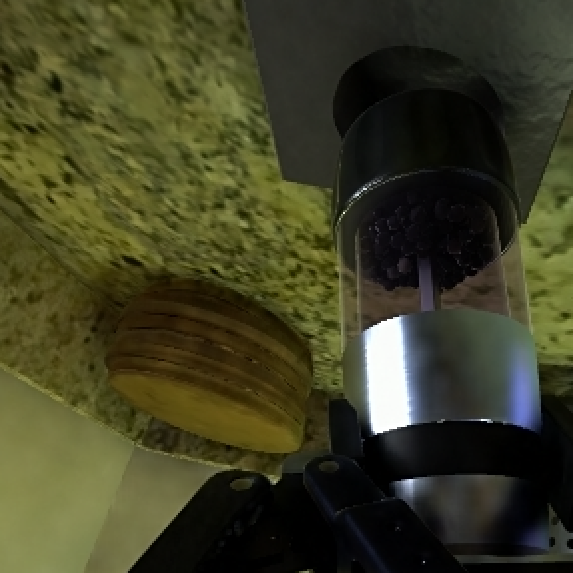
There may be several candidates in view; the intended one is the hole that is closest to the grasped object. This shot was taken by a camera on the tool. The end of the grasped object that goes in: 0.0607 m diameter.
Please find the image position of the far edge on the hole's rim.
(399, 182)
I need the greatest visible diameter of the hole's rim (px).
174
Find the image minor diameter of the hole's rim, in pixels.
137
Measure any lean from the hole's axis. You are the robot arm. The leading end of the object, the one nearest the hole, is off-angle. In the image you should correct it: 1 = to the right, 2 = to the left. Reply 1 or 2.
1
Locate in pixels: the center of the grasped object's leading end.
(418, 152)
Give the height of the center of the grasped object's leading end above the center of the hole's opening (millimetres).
12.0
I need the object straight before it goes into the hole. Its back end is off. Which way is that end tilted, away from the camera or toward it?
Toward the camera.
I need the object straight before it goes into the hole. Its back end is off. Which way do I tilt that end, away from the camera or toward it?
Away from the camera.
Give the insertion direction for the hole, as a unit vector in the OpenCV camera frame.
[0.28, -0.91, 0.31]
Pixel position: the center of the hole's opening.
(416, 125)
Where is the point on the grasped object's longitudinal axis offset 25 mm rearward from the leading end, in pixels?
(423, 210)
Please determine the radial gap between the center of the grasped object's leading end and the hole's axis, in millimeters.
3.6
